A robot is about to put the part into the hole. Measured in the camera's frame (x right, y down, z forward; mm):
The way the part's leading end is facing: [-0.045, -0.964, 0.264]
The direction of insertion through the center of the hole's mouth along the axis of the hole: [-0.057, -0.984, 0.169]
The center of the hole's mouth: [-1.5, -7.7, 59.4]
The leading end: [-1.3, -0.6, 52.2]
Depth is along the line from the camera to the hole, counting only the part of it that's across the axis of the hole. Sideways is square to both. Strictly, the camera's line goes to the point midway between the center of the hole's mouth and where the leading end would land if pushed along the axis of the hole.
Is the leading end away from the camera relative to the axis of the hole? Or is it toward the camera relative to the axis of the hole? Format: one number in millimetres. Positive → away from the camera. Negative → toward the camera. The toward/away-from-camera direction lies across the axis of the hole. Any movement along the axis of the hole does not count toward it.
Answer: -5.8

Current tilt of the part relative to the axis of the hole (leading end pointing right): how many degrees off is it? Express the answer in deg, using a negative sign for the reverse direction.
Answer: 1

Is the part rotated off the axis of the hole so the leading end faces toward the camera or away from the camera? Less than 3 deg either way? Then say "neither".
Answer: Away
